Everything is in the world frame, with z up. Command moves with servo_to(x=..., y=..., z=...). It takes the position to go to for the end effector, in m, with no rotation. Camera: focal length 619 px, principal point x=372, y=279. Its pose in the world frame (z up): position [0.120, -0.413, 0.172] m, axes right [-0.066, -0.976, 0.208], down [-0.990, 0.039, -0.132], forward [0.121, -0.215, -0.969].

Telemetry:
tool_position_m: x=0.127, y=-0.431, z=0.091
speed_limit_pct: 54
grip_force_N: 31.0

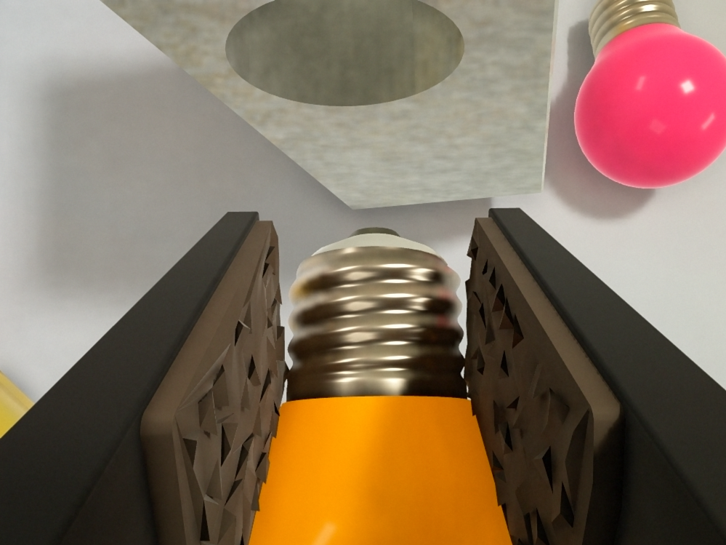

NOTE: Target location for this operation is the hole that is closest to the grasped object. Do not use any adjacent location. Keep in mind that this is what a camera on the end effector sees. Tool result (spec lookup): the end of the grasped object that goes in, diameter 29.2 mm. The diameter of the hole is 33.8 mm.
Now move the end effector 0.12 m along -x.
servo_to(x=0.007, y=-0.431, z=0.091)
